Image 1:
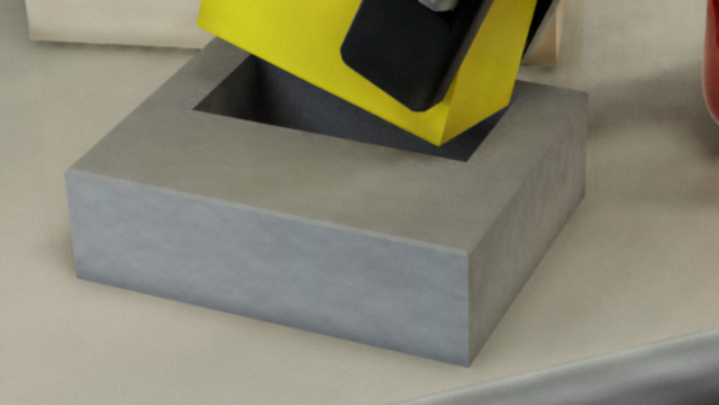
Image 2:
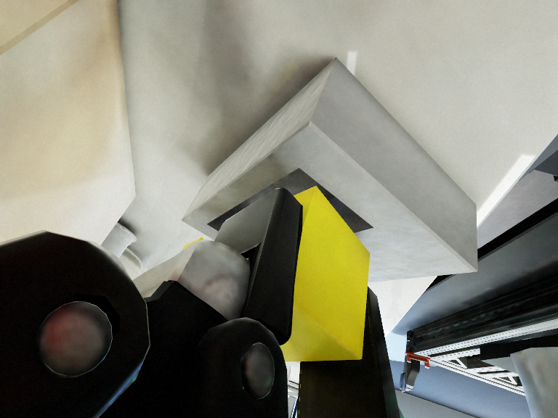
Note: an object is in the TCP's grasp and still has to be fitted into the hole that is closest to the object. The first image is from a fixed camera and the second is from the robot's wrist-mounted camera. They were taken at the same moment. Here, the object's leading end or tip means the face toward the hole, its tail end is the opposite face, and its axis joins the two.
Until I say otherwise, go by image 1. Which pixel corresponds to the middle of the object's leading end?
(351, 66)

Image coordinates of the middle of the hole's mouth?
(354, 103)

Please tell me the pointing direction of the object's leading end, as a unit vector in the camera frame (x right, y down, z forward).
[-0.21, 0.85, 0.49]

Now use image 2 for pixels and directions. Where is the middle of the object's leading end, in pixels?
(267, 247)

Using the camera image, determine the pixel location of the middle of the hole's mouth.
(275, 225)

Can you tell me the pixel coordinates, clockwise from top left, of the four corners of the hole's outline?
(206, 224), (299, 167), (373, 227), (262, 258)

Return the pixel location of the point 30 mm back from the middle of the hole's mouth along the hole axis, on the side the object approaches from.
(242, 307)

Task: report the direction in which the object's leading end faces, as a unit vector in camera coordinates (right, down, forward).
[0.27, -0.66, 0.70]

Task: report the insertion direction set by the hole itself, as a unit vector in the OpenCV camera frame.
[0.32, -0.80, 0.51]

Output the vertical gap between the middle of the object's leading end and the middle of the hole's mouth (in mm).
8.6

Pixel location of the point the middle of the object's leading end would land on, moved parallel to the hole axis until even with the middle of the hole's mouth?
(275, 226)

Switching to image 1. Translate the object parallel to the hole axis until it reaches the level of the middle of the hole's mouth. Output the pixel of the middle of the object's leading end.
(353, 103)

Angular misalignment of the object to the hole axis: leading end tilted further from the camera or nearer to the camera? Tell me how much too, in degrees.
0°

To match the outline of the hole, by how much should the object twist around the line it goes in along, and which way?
Anticlockwise, 9°.

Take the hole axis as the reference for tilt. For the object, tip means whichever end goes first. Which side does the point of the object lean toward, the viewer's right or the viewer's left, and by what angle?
The viewer's left, 14°

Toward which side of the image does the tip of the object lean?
Left

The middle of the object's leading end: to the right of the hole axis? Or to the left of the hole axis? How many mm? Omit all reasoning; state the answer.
0.4 mm left
